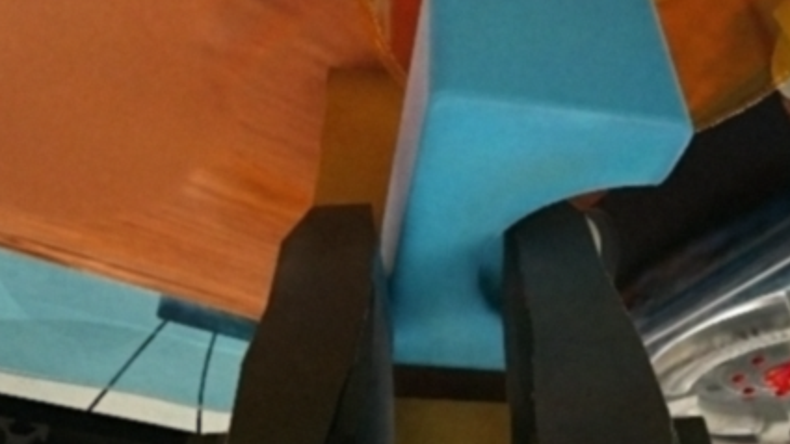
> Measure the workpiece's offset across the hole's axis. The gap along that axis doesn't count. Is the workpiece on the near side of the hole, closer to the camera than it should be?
No
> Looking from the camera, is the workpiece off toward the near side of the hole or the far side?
Far side
